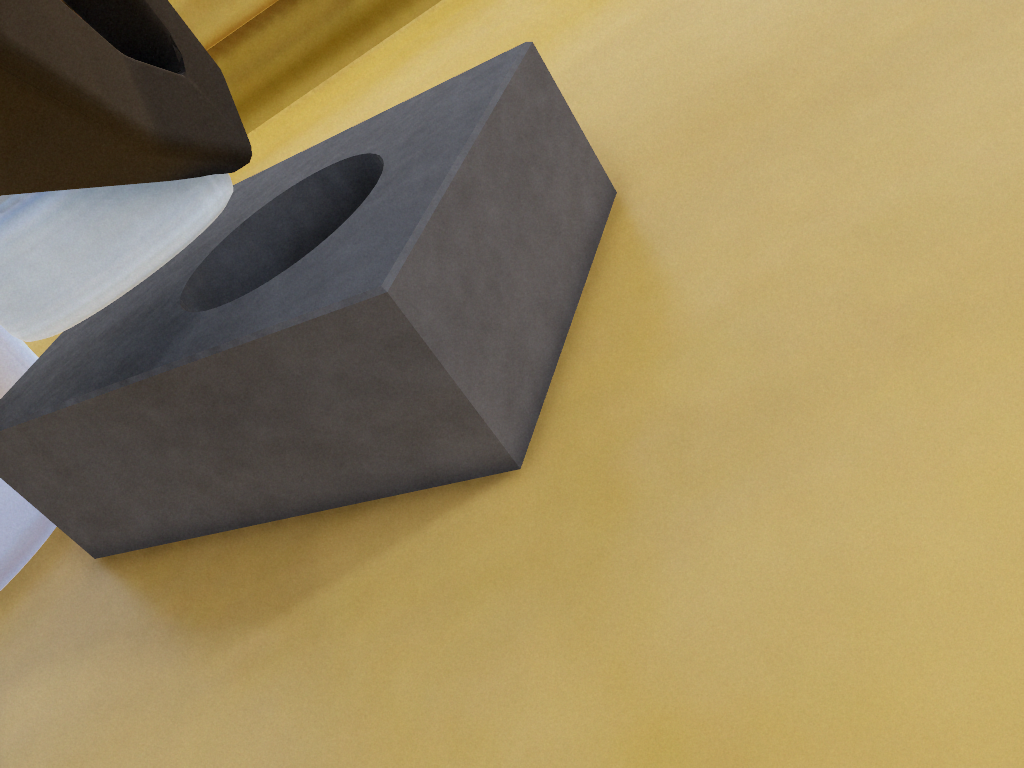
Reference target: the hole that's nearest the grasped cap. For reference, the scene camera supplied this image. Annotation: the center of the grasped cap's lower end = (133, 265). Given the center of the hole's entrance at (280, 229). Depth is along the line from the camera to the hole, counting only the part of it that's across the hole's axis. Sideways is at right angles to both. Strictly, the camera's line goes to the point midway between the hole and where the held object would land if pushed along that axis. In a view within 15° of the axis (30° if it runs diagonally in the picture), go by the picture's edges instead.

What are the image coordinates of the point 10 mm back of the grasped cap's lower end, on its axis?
(78, 200)

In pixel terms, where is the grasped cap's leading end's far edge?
(129, 248)

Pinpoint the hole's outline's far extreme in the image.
(256, 211)

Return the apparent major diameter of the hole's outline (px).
249 px

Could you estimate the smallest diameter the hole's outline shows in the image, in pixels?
65 px

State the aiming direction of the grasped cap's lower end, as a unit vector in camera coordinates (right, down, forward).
[0.51, 0.74, 0.44]

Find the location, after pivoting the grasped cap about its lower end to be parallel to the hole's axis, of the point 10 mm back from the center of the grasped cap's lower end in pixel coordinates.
(76, 202)

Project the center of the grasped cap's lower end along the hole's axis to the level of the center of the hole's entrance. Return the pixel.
(181, 317)

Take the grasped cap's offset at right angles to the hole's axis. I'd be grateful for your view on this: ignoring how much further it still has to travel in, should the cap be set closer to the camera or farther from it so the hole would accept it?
farther

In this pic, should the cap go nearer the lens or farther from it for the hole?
Farther

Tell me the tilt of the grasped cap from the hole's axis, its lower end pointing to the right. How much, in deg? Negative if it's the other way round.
-2

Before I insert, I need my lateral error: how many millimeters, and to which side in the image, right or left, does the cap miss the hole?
18 mm, left

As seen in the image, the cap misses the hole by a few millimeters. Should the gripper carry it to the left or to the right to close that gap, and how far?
To the right, 18 mm

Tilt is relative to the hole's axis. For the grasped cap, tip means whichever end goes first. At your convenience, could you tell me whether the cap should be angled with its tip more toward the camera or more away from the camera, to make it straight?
Away

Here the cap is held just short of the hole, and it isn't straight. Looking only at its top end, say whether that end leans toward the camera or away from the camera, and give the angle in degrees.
Away from the camera, 3°
